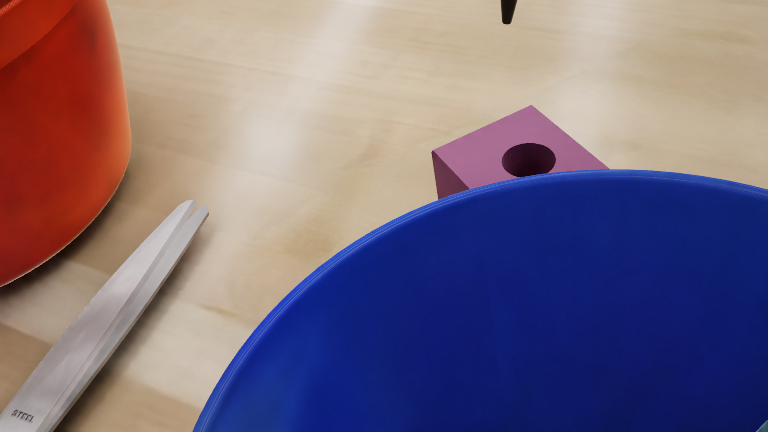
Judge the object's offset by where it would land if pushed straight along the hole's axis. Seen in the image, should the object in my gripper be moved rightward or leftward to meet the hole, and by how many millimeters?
Rightward, 3 mm
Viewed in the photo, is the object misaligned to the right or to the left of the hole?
Left
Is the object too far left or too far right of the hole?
left
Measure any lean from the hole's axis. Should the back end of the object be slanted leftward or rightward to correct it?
It should be slanted leftward.
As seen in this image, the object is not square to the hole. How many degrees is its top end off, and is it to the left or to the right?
7 degrees, to the right
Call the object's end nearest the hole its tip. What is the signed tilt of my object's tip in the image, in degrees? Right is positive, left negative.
-7°
